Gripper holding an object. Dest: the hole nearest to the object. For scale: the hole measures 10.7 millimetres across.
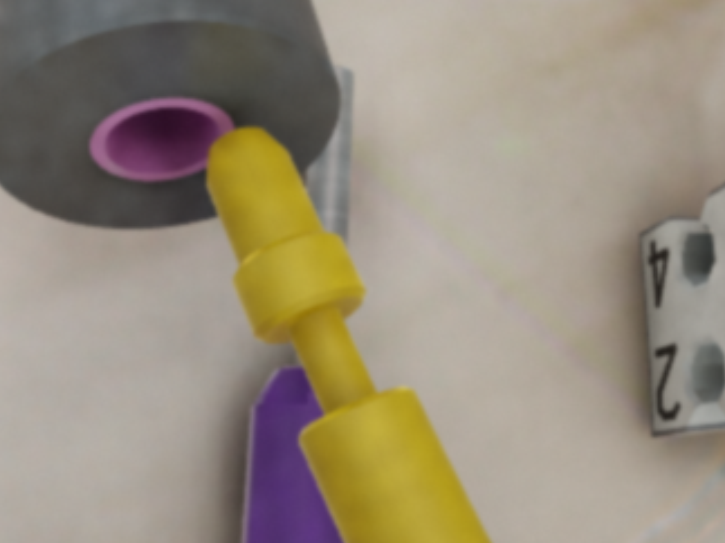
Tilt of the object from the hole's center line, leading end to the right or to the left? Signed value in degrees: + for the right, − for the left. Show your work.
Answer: Leading end at [236, 142]
30 mm back along its center line: [378, 462]
If it were straight, that would be at [318, 478]
The difference has a component of 65.1 px to the right
At about 13.77 px/mm, that's 65.1 / 13.77 = 4.7 mm
Its back end leans asin(4.7 / 30) = 9° that way, so its leading end points to the left
=> -9

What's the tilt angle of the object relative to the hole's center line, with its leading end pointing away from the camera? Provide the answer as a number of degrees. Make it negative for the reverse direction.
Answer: -4

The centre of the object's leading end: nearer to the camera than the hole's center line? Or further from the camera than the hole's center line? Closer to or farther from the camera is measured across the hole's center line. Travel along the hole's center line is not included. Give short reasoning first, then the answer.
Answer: Leading end at [236, 142], hole at [162, 142]
Gap along the axis ≈ 2.7 mm
Pushed straight in, it lands at [231, 117]
Its miss has a component of 12.3 px nearer to the camera
Scale that way ≈ 6.19 px/mm
Offset = 12.3 / 6.19 = 2.0 mm
=> nearer

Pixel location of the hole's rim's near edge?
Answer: [154, 108]

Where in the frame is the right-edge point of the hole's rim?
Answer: [220, 131]

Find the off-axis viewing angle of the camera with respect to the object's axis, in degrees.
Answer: 62 degrees

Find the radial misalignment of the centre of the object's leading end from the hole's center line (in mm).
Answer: 6.8 mm
